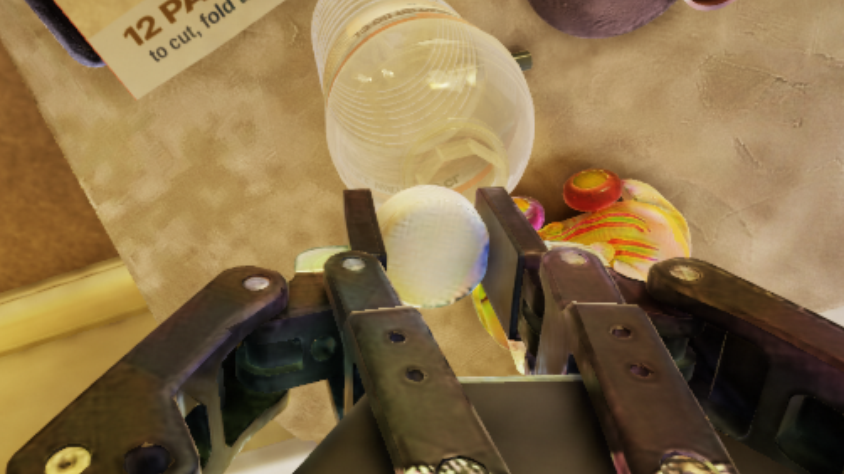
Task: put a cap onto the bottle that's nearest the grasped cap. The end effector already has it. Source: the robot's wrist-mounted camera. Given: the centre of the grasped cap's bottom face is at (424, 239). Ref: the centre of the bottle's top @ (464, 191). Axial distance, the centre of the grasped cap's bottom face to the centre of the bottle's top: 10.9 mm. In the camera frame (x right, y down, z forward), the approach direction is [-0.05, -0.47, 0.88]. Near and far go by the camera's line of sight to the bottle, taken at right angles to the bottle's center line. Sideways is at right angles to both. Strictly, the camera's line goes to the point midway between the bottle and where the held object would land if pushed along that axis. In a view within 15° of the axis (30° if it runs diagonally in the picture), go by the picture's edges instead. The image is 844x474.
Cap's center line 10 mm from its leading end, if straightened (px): (432, 261)
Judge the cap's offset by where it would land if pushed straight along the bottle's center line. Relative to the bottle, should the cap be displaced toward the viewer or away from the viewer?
Toward the viewer
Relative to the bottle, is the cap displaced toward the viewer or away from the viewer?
Away from the viewer
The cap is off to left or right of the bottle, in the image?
Left
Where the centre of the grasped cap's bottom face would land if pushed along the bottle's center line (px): (416, 219)
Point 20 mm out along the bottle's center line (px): (485, 229)
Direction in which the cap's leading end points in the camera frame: [-0.02, -0.34, 0.94]
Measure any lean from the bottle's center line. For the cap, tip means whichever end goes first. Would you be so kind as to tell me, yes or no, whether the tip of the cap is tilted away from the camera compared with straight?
Yes
